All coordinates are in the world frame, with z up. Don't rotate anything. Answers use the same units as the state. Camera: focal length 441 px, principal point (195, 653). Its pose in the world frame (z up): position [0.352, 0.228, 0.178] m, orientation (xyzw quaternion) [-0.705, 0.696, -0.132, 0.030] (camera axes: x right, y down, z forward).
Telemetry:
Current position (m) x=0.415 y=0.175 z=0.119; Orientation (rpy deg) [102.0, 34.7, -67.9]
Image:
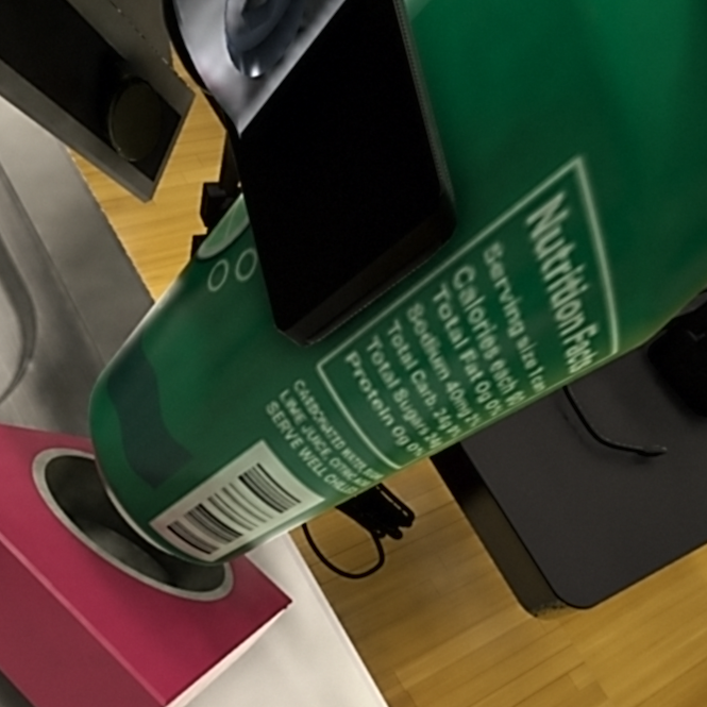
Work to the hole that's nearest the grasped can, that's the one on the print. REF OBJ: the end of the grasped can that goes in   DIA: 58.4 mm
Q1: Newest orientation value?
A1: [102.0, 34.7, -67.9]
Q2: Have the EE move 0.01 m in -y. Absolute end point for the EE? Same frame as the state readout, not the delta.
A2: x=0.415 y=0.165 z=0.119
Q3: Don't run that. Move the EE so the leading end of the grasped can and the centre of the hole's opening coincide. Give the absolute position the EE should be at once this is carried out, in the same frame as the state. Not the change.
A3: x=0.408 y=0.181 z=0.108
